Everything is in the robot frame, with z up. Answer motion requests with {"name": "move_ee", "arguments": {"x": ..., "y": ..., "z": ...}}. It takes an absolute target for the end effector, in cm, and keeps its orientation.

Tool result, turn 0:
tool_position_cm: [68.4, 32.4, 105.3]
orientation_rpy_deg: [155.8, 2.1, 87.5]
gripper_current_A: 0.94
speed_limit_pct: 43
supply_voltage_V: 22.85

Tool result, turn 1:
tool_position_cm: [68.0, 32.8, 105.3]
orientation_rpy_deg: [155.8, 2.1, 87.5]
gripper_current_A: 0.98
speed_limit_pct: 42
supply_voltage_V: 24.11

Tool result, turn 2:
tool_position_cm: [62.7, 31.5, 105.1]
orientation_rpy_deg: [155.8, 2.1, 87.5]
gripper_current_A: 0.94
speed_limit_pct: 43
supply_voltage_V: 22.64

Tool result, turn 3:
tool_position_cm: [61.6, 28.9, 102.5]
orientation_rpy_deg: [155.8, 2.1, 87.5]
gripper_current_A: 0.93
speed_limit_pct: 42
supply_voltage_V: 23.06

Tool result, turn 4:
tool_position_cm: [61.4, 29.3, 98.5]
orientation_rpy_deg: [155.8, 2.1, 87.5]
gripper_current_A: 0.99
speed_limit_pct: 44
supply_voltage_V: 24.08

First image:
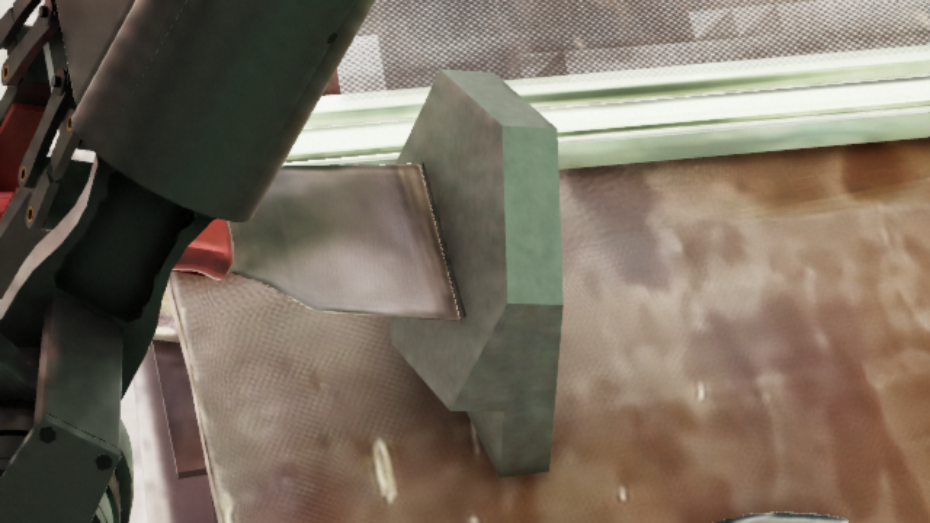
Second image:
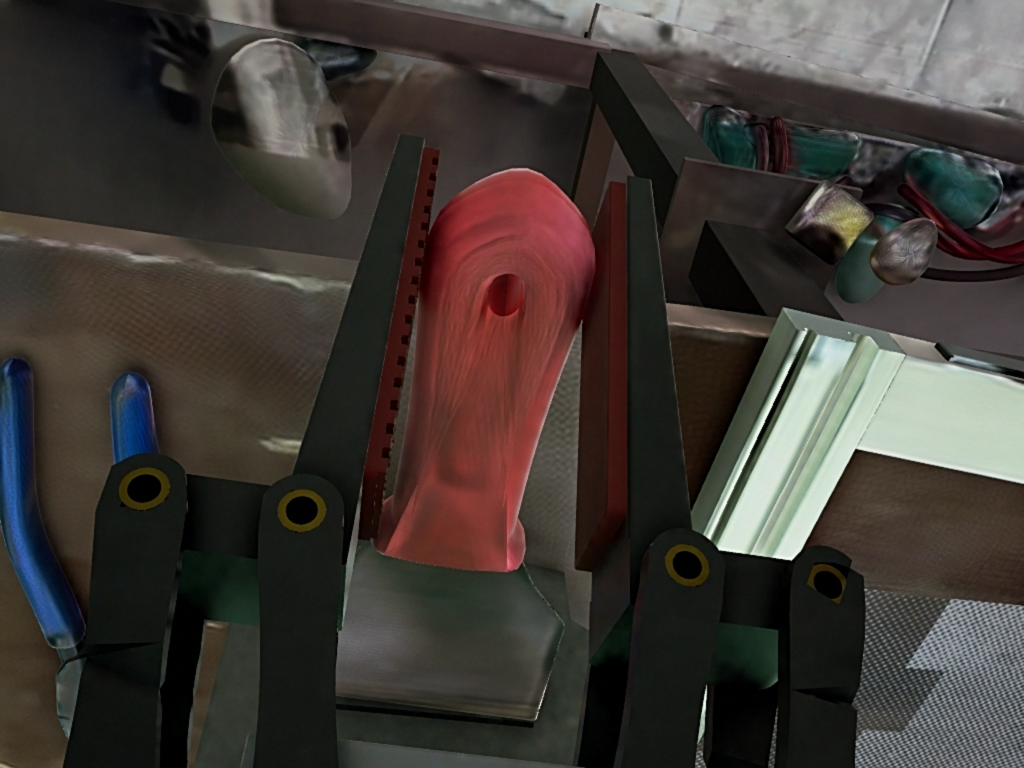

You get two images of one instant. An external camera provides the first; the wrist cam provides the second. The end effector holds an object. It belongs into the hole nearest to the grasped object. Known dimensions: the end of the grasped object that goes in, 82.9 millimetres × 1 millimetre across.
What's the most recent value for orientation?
[155.8, 2.1, 87.5]

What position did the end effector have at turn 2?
[62.7, 31.5, 105.1]

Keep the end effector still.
{"name": "move_ee", "arguments": {"x": 61.4, "y": 29.3, "z": 98.5}}
